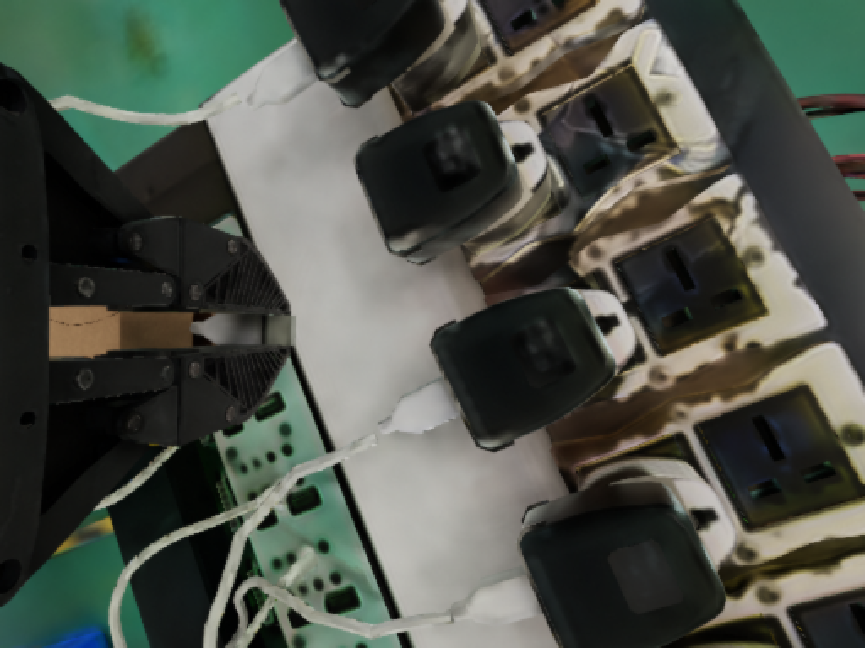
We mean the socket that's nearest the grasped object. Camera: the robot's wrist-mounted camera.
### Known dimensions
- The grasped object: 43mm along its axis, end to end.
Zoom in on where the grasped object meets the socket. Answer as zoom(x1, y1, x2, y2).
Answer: zoom(110, 210, 320, 420)
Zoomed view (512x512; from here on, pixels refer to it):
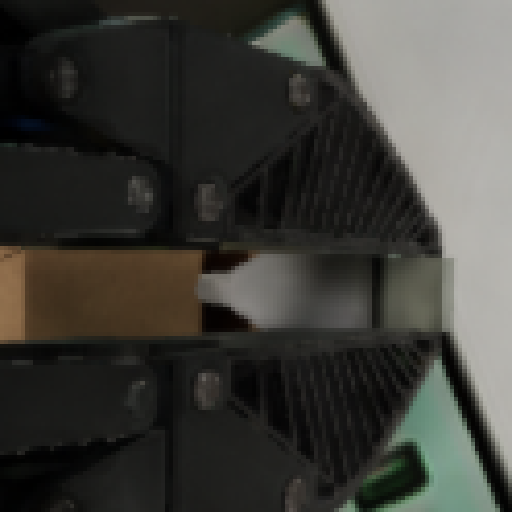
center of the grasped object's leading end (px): (205,288)
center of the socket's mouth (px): (226,298)
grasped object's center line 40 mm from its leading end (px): (430,293)
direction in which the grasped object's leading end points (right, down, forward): [-0.99, -0.02, 0.14]
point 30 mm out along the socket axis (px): (377,300)
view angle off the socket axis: 50 degrees
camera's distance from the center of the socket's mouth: 22.6 cm
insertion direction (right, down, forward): [-0.97, -0.01, 0.24]
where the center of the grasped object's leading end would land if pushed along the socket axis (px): (187,288)
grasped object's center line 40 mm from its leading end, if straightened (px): (418,290)
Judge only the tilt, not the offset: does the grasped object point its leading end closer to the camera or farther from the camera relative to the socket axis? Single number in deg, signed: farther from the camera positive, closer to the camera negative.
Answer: -6
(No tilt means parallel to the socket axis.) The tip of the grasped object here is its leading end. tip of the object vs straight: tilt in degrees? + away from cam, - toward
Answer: -6°
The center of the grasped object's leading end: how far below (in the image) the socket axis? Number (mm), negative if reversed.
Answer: -2
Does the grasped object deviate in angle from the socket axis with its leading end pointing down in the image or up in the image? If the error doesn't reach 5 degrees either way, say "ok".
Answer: ok
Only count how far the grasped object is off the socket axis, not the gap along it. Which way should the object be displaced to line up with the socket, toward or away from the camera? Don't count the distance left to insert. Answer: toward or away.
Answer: away
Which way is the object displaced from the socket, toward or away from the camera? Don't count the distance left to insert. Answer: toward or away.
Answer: toward
